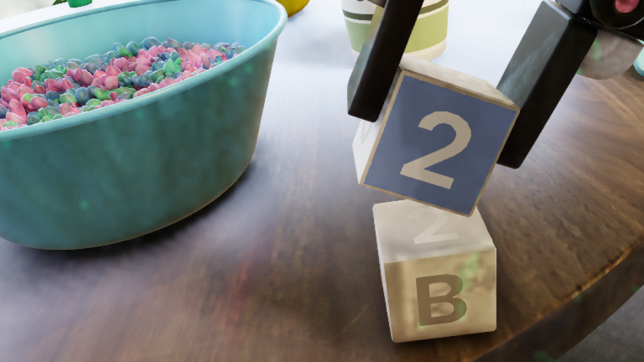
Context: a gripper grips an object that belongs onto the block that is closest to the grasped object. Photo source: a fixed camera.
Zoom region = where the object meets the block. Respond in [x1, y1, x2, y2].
[240, 52, 550, 362]
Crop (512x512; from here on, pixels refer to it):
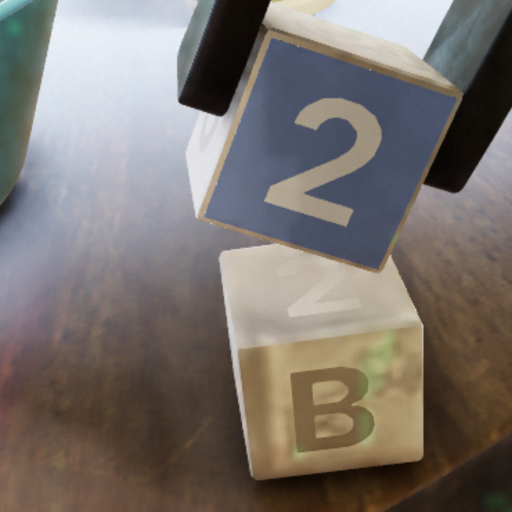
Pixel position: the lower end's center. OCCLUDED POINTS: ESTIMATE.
[275, 212]
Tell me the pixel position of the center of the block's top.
[313, 283]
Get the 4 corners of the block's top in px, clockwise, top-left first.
[217, 249], [379, 226], [425, 324], [235, 349]
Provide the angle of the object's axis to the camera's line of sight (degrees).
72 deg
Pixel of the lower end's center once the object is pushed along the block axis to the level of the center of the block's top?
[282, 292]
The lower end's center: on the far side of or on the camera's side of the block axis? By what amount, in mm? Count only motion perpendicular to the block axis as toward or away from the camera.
Camera's side, 2 mm
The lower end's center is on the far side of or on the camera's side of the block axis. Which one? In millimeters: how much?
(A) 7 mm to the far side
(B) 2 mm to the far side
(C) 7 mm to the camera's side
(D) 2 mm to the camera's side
D
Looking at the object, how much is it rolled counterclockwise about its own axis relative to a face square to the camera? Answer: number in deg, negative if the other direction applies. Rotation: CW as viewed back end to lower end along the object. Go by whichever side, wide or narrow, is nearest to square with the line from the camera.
15
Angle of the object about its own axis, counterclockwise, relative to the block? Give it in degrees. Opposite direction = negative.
-1
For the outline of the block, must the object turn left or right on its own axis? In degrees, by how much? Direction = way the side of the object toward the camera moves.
Right, 1 deg
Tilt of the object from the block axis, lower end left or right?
Left
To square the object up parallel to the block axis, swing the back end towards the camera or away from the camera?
Towards
